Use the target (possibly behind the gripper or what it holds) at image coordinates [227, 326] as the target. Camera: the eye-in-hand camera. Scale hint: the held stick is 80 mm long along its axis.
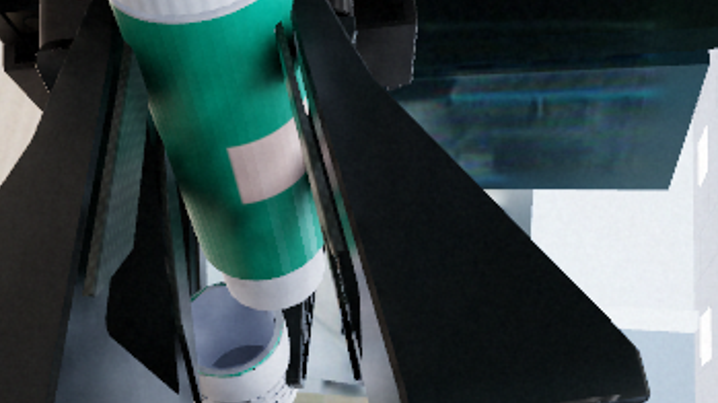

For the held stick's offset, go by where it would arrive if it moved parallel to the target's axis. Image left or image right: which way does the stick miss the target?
Image right
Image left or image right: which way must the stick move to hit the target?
Image left
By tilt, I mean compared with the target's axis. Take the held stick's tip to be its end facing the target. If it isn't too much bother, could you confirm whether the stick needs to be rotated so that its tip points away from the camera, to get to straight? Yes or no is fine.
Yes
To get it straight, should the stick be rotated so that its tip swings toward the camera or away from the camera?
Away from the camera
